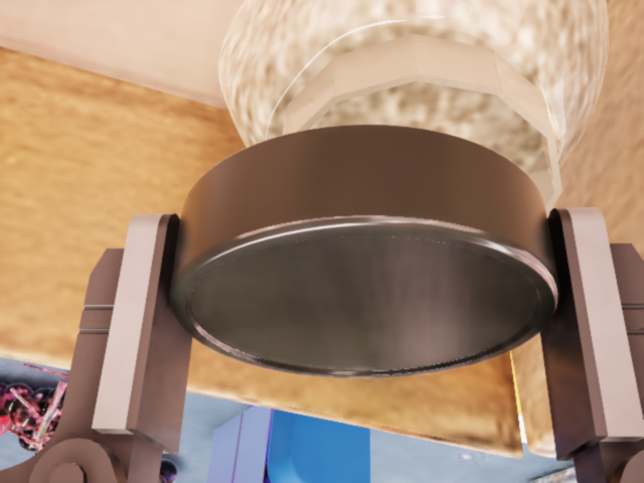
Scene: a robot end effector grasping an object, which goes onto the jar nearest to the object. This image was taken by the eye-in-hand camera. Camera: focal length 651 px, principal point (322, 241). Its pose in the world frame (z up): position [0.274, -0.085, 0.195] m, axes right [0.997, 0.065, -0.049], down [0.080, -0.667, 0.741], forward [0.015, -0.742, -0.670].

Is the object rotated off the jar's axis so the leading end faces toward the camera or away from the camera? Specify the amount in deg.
13° toward

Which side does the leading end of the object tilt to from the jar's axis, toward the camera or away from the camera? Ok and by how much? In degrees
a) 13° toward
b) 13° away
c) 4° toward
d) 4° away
a

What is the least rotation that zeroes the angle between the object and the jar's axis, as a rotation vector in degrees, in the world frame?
[-13, -3, 0]

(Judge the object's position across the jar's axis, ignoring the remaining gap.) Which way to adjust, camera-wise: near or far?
Far.

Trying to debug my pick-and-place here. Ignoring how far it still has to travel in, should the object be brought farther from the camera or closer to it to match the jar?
Farther

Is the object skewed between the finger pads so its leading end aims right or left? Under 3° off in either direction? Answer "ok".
ok

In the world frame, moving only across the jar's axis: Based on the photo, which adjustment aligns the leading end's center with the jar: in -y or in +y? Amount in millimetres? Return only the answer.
3.8 mm -y

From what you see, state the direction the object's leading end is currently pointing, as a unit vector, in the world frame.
[-0.05, 0.22, -0.97]

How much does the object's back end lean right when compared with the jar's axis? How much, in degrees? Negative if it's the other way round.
1
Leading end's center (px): (360, 237)
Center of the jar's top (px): (414, 197)
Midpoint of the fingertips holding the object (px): (361, 238)
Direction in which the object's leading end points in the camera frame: [0.02, -0.87, 0.49]
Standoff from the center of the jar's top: 16.0 mm
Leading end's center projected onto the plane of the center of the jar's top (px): (361, 179)
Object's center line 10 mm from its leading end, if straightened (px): (359, 279)
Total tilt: 13°
